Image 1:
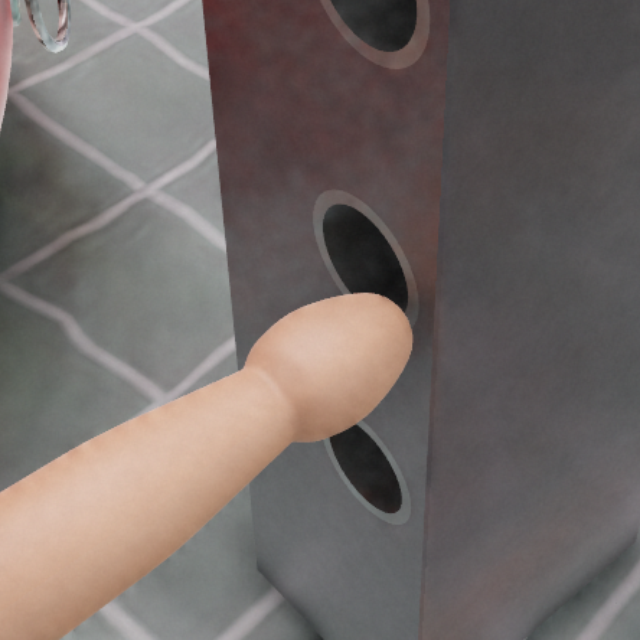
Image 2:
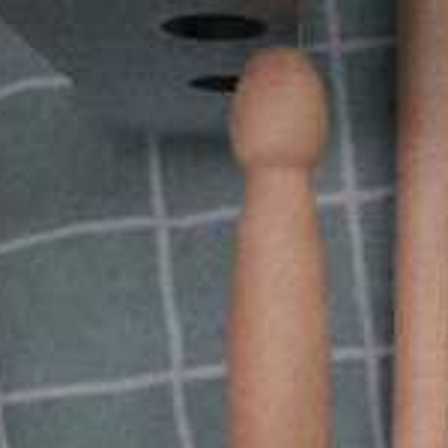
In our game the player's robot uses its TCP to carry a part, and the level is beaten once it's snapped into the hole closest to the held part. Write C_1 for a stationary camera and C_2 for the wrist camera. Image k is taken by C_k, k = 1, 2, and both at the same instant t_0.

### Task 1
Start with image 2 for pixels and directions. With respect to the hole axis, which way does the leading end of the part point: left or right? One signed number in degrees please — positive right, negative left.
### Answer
-1
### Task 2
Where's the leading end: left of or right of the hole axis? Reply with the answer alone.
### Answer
Right
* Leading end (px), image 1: x=398, y=317
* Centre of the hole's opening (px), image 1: x=364, y=262
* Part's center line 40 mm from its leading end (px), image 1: x=96, y=520
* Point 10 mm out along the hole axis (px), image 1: x=297, y=302
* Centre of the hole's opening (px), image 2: x=214, y=28
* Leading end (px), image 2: x=279, y=47
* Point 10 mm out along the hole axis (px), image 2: x=212, y=93
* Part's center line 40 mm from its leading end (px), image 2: x=278, y=320
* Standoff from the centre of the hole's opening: 2.9 mm
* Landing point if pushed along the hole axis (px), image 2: x=280, y=28
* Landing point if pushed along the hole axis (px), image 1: x=417, y=305
